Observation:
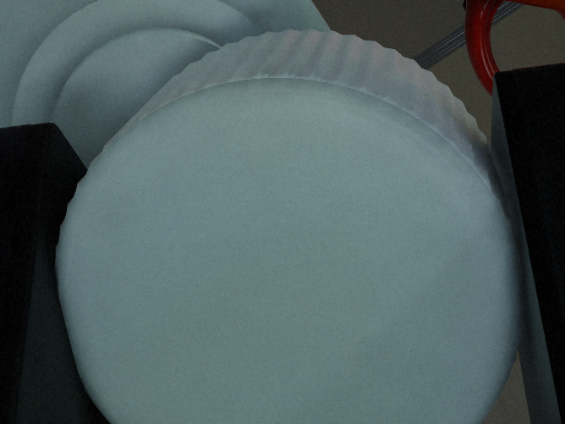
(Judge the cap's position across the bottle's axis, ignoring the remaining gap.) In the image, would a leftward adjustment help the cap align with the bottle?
Yes
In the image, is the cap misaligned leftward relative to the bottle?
No
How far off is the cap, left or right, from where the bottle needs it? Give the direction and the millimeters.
13.4 mm right
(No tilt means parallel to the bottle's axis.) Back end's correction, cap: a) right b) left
a
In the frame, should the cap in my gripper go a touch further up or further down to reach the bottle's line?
up
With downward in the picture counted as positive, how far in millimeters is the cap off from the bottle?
+3.9 mm
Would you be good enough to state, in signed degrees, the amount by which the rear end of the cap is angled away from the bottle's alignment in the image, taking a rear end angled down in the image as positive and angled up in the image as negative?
+5°
